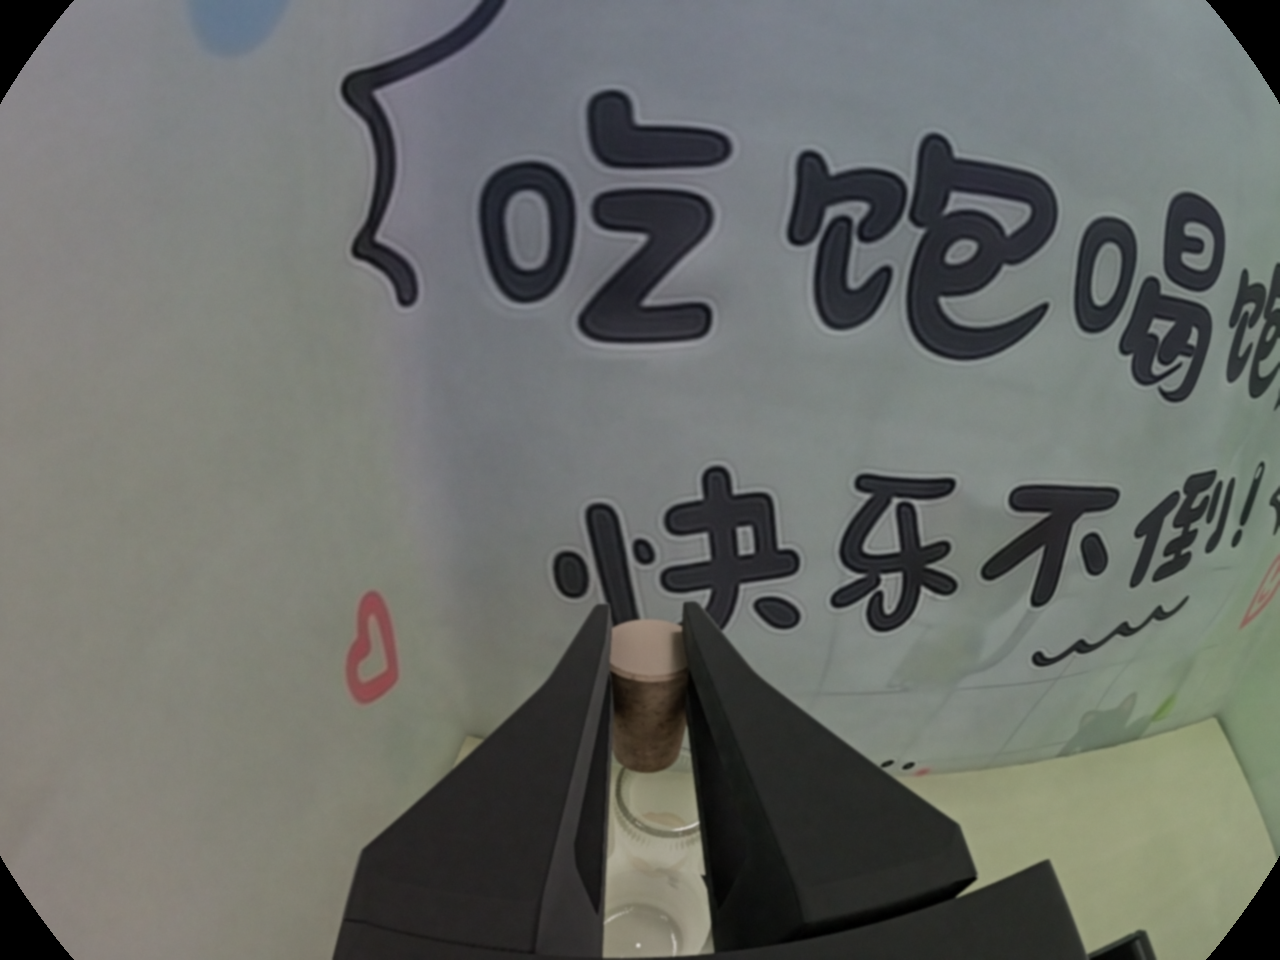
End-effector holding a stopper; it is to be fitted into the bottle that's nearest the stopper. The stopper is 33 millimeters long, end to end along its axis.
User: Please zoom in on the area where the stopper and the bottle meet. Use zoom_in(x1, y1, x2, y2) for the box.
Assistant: zoom_in(490, 580, 790, 880)
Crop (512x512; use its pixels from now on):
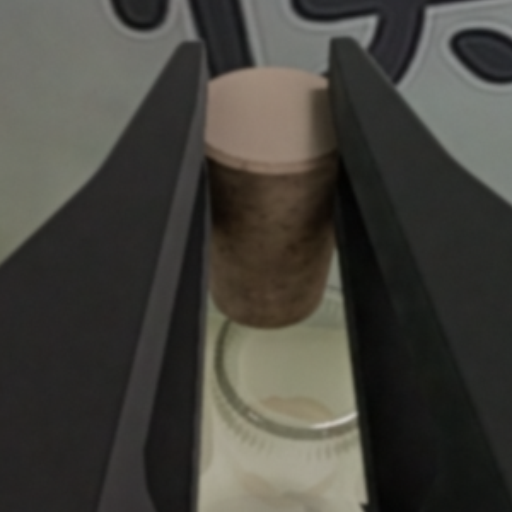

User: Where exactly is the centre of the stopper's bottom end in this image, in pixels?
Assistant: (266,291)

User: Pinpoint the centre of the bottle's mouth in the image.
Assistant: (307,353)

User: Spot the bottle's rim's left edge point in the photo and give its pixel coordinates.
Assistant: (233,345)

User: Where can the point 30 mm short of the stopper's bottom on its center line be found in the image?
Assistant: (272,133)

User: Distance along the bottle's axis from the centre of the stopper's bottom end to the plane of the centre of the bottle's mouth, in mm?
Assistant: 6.6 mm

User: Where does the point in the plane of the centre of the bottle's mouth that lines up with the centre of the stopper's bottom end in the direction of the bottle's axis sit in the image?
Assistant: (265,311)

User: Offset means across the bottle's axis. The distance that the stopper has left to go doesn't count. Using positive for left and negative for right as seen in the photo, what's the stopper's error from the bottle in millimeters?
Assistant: +7.1 mm

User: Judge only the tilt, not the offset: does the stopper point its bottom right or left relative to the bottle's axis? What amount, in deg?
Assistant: Right, 2 degrees

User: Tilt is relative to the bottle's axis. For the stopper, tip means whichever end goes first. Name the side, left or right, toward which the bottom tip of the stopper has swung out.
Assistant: right

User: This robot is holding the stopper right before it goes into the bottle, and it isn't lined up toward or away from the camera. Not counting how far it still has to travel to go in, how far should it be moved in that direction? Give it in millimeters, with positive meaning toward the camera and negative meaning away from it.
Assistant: +6.6 mm

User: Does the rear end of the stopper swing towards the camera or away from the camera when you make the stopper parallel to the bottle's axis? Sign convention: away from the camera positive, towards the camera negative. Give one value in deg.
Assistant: -14

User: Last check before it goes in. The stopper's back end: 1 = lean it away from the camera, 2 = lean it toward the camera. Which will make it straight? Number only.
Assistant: 2
